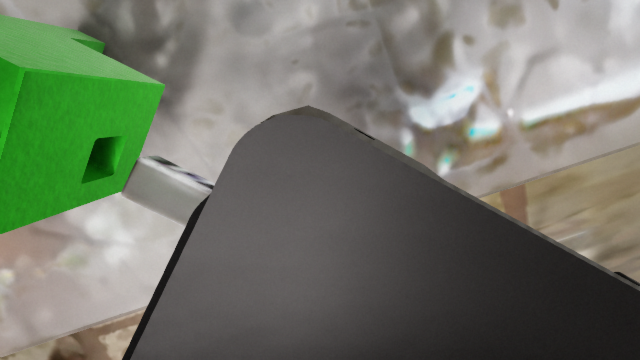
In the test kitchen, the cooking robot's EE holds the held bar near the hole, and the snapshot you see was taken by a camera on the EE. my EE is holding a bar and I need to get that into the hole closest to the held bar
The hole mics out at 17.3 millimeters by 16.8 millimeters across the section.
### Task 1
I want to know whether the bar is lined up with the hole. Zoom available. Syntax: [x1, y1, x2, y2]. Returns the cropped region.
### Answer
[40, 60, 230, 250]
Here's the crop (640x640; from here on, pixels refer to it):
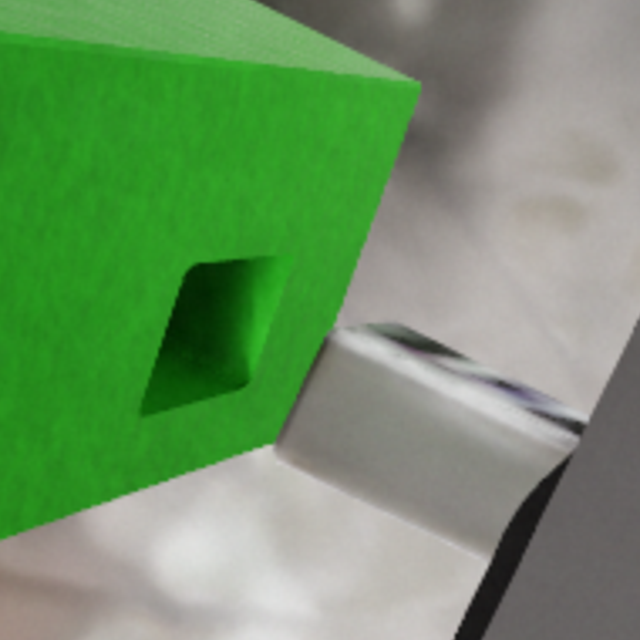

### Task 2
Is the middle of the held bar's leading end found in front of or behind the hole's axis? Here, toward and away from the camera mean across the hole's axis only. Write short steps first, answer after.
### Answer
Leading end at [329, 383], hole at [220, 331]
Gap along the axis ≈ 13.7 mm
Pushed straight in, it lands at [207, 323]
Its miss has a component of 15.0 px toward the viewer
Scale that way ≈ 5.28 px/mm
Offset = 15.0 / 5.28 = 2.8 mm
=> in front

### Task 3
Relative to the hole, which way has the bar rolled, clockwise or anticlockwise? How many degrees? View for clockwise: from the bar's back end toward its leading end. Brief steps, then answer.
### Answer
Across its leading end, its midline runs from [299, 448] to [360, 317]
Matched to the hole, that would run from [303, 446] to [356, 319]
So it's rolled about 8° clockwise
=> clockwise, 8°

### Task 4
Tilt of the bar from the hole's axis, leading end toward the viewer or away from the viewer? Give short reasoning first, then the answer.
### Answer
If it were straight, the bar would be seen about 66° from end-on
It's seen about 73° from end-on
Its back end leans 73 - 66 = 7° away from the viewer, so its leading end points toward the viewer
=> toward

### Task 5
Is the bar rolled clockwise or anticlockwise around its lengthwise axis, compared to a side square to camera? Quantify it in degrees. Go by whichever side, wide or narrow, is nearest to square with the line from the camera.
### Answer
anticlockwise, 16°

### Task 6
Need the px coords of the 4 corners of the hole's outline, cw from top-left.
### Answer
[187, 264], [296, 251], [248, 387], [135, 419]

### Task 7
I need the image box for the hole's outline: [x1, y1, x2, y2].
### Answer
[135, 251, 296, 419]

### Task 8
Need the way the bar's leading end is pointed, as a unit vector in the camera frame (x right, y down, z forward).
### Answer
[-0.89, -0.45, -0.11]

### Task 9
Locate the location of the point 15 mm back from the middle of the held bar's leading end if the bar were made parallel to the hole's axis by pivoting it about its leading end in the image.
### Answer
[462, 448]
